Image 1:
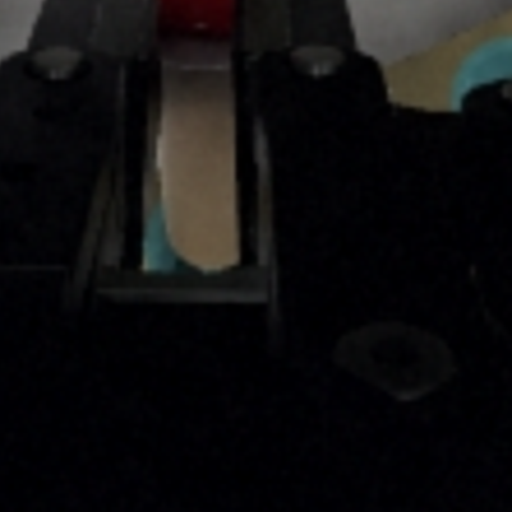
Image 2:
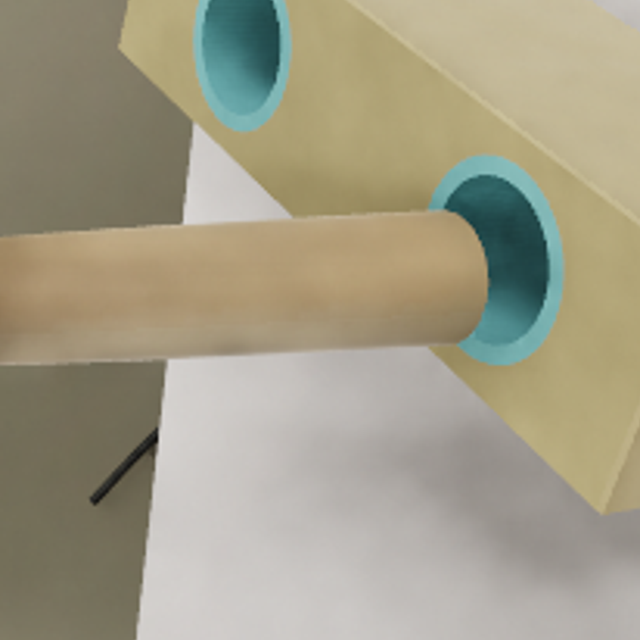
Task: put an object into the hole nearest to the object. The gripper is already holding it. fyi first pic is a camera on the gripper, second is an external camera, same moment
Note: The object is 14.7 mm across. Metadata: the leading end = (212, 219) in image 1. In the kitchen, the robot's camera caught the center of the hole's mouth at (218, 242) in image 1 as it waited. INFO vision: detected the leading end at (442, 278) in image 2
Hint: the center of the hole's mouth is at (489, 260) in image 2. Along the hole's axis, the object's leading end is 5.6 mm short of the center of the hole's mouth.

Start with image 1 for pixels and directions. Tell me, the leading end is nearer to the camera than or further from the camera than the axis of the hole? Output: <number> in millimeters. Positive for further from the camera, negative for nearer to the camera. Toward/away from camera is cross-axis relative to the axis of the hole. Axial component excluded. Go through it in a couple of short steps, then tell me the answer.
Image 1: leading end at (212, 219), hole at (218, 242)
Image 2: leading end at (442, 278), hole at (489, 260)
Let g be the gap along the axis, d the offset away from image 1's camera, and s the offset to the right in image 1
s ≈ -0.3 mm
In image 1 it looks 3.4 mm out along the axis: 0.31 g + 0.95 d = 3.4
In image 2 it looks 5.1 mm out along the axis: 0.77 g + 0.48 d + 0.41 s = 5.1
Solving: g = 5.7 mm, d = 1.7 mm
Answer: 1.7

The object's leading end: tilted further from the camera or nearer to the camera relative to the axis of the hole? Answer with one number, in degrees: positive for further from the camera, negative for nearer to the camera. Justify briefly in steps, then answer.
If it were straight, the object would be seen about 19° from end-on
It's seen about 17° from end-on
Its tail end leans 19 - 17 = 2° nearer to the camera, so its leading end points further from the camera
Answer: 2

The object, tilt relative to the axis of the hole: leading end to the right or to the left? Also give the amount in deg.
2° left
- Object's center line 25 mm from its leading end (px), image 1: (208, 164)
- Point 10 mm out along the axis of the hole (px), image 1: (215, 220)
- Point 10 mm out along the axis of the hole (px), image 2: (415, 268)
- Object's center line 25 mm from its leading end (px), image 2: (249, 288)
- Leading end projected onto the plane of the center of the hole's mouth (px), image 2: (484, 273)
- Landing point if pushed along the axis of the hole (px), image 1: (214, 231)

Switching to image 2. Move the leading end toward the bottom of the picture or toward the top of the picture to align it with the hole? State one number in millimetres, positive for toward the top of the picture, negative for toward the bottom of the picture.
1.4

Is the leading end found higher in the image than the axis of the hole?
No
